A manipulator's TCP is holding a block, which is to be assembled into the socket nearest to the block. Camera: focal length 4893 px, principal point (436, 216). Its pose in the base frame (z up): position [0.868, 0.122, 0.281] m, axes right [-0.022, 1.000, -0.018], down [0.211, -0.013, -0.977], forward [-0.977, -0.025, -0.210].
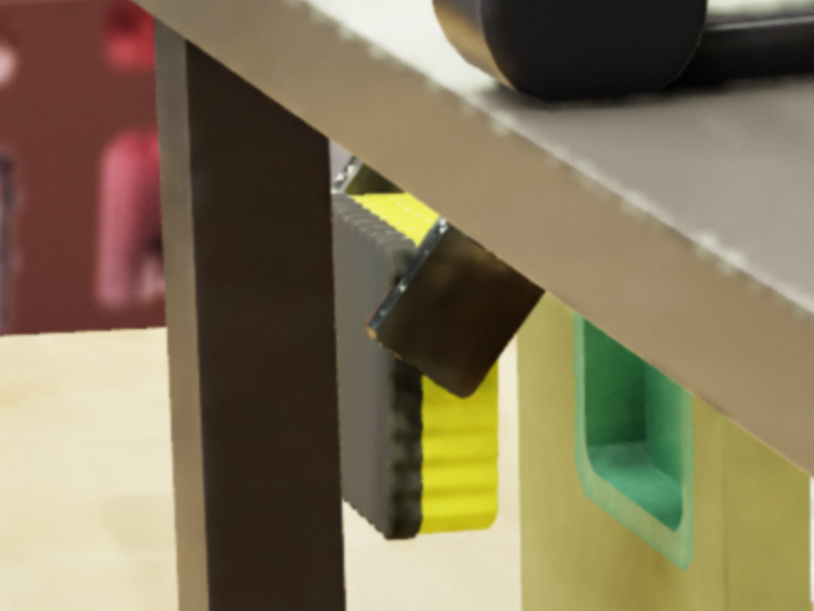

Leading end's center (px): (457, 357)
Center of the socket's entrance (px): (630, 356)
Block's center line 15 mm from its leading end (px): (373, 362)
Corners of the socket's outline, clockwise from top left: (581, 182), (679, 239), (682, 538), (585, 465)
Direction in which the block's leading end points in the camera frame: [0.96, -0.05, 0.28]
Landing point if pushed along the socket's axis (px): (627, 342)
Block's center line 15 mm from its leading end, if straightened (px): (373, 364)
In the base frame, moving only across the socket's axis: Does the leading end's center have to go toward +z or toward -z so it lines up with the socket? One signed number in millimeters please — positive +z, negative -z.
-2
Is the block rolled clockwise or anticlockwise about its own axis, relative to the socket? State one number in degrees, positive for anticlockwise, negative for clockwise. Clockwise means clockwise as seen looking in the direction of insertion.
-0.1
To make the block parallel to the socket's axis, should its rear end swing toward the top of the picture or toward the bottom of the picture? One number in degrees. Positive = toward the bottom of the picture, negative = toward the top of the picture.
+1.3
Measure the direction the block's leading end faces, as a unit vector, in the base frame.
[-0.31, 0.95, -0.02]
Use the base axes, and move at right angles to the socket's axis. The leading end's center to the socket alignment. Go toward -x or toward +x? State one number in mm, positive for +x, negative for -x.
+2
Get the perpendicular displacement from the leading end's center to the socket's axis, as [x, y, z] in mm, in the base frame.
[1.6, 0.5, -2.2]
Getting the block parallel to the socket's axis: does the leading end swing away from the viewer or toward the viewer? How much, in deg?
Toward, 0.4 deg
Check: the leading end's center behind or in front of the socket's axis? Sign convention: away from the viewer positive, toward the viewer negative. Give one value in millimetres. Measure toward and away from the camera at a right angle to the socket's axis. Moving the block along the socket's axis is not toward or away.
+1
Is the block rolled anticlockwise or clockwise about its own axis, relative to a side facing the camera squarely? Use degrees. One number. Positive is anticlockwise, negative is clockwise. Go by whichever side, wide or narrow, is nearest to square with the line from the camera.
-13.5
